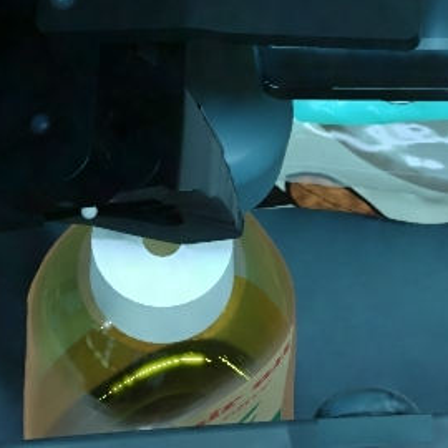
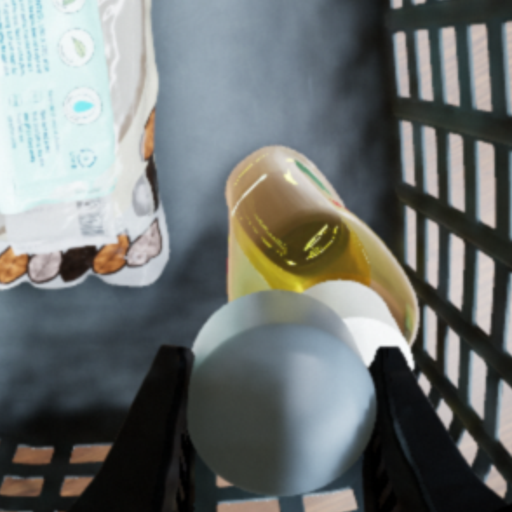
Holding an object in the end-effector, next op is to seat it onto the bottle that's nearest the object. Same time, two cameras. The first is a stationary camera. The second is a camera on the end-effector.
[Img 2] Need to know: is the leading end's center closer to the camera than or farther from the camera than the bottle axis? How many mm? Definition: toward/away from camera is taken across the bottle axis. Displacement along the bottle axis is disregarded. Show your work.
Img 2: leading end at (274, 370), bottle at (352, 377)
Img 1: leading end at (198, 143), bottle at (162, 237)
Let g be the gap along the axis, d the offset away from img 2's camera, and s the offset to the right in img 2
s ≈ -15.2 mm
In img 2 it looks -6.6 mm out along the axis: 0.5 g + 0.86 d + 0.09 s = -6.6
In img 1 it looks 6.8 mm across the axis (right is positive): -0.98 d + 0.21 s = 6.8
Solving: g = 7.1 mm, d = -10.2 mm
Answer: 10.2 mm closer
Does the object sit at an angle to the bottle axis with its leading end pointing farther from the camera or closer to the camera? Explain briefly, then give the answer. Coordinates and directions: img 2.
If it were straight, the object would be seen about 28° from end-on
It's seen about 23° from end-on
Its tail end leans 28 - 23 = 5° closer to the camera, so its leading end points farther from the camera
Answer: farther
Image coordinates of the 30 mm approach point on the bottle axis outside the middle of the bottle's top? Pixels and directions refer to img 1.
(163, 186)
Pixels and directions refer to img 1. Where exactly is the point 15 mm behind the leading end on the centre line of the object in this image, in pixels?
(205, 117)
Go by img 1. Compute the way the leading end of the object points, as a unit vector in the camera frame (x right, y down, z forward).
[-0.11, 0.37, 0.92]
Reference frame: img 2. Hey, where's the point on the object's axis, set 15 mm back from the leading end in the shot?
(280, 402)
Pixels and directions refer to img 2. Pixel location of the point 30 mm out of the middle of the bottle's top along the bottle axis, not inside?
(381, 456)
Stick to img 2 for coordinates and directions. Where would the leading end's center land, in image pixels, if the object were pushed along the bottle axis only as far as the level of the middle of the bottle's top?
(272, 355)
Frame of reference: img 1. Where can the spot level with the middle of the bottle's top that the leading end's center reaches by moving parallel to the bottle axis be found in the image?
(197, 155)
